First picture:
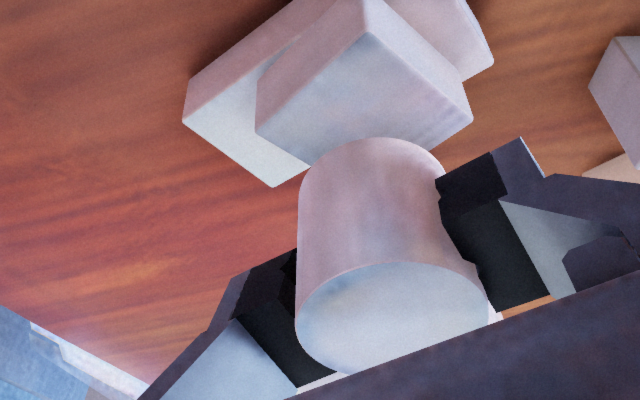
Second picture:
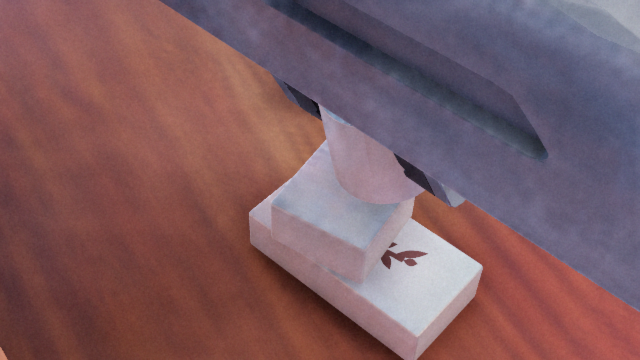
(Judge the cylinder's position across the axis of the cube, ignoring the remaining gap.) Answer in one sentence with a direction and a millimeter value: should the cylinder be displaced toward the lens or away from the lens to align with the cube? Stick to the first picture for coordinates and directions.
It should be displaced 11.6 mm toward the lens.
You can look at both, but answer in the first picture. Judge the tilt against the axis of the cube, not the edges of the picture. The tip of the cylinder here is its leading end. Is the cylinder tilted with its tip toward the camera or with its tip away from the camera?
It's tilted 11° with its tip away from the camera.
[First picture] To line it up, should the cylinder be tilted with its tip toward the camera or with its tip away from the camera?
Tilt it 11° with its tip toward the camera.
